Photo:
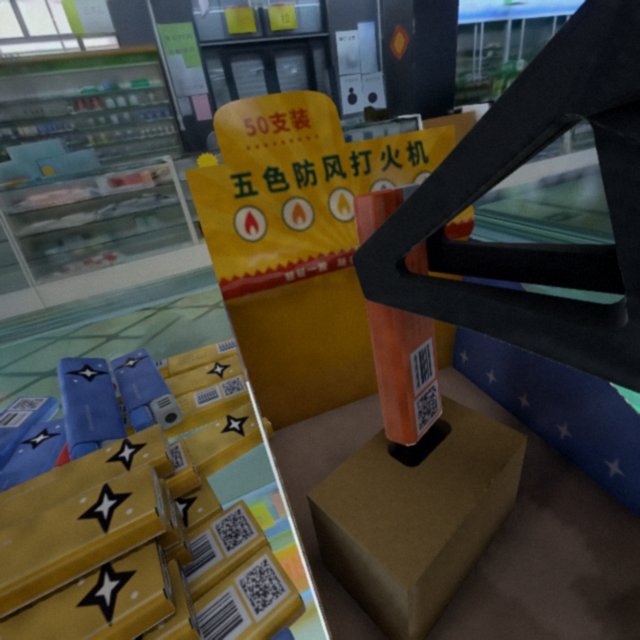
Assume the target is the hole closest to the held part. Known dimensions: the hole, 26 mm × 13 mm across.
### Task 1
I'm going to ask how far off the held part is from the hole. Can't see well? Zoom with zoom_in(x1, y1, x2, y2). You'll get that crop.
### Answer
zoom_in(240, 250, 490, 500)
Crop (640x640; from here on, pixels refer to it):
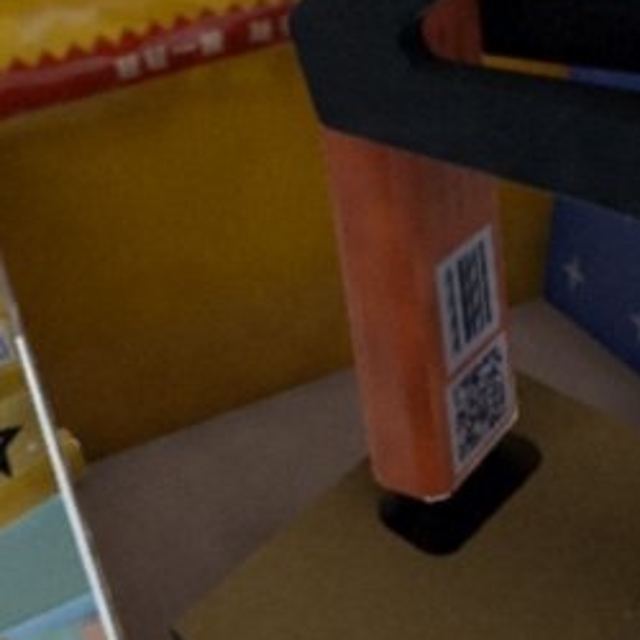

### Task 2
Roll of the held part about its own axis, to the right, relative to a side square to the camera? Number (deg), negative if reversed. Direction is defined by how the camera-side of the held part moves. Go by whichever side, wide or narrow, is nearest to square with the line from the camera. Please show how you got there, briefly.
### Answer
Across its bottom, its midline runs from (410, 434) to (486, 457)
Square to the camera, that would run from (404, 447) to (490, 443)
So it's rolled about 32° to the left
Answer: -32

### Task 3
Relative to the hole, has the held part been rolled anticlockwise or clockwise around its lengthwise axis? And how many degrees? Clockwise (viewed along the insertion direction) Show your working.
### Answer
Across its bottom, its midline runs from (410, 434) to (486, 457)
Matched to the hole, that would run from (413, 431) to (483, 460)
So it's rolled about 8° anticlockwise
Answer: anticlockwise, 8°

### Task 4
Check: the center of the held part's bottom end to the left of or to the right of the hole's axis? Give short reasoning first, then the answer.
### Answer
Bottom at (447, 445), hole at (460, 482)
Gap along the axis ≈ 4.4 mm
Pushed straight in, it lands at (447, 467)
Its miss has a component of 13.3 px to the left
Scale that way ≈ 7.25 px/mm
Offset = 13.3 / 7.25 = 1.8 mm
Answer: left

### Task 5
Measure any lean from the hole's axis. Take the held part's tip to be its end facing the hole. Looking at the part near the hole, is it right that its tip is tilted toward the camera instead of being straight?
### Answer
Yes

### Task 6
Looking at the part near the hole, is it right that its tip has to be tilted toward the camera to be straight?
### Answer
No

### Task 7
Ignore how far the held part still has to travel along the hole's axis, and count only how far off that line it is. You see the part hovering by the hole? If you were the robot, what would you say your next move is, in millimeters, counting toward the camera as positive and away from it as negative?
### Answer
+2.6 mm

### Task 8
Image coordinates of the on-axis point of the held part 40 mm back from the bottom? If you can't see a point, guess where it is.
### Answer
(415, 181)

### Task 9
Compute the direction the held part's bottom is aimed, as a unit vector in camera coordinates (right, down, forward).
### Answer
[0.18, 0.94, 0.30]

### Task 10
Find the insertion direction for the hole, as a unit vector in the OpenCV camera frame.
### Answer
[0.13, 0.86, 0.48]
